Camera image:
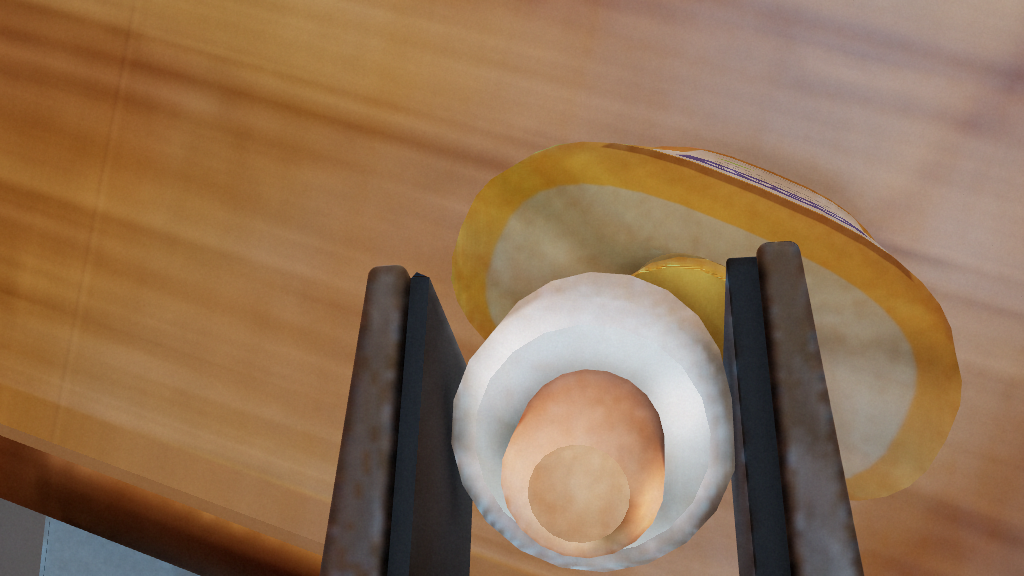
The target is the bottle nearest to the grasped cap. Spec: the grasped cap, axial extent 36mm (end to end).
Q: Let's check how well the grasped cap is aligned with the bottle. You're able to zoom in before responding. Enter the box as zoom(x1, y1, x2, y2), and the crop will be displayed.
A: zoom(430, 96, 910, 576)
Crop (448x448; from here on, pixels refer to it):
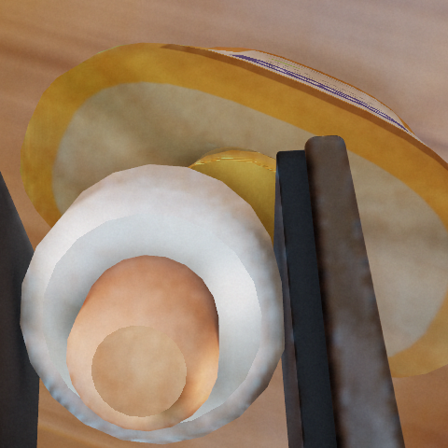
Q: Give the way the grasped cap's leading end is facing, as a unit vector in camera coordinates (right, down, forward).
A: [0.14, -0.15, 0.98]
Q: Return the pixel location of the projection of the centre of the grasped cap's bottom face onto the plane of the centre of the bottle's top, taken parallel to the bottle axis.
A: (169, 268)
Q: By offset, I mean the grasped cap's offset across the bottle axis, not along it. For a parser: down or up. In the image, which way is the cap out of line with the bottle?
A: down
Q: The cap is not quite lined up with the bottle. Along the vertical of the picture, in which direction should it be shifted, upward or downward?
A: Upward
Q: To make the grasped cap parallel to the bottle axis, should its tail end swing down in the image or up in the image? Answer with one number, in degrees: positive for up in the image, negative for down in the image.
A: 1.8
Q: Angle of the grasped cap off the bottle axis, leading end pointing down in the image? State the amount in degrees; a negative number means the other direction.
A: -1.8
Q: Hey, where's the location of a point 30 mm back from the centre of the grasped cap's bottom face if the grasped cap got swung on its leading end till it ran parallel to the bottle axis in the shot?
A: (112, 341)
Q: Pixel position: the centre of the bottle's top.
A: (228, 250)
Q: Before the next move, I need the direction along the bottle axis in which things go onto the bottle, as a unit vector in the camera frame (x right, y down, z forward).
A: [0.24, -0.11, 0.96]
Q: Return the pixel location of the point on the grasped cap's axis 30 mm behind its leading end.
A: (143, 351)
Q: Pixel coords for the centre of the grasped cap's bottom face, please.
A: (159, 280)
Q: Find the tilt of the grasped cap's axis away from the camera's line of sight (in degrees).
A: 14.5°
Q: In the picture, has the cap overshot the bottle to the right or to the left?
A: It has overshot to the left.
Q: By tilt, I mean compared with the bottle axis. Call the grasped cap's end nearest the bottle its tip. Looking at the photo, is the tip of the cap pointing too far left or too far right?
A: It's pointing too far left.
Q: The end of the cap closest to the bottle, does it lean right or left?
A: It leans left.
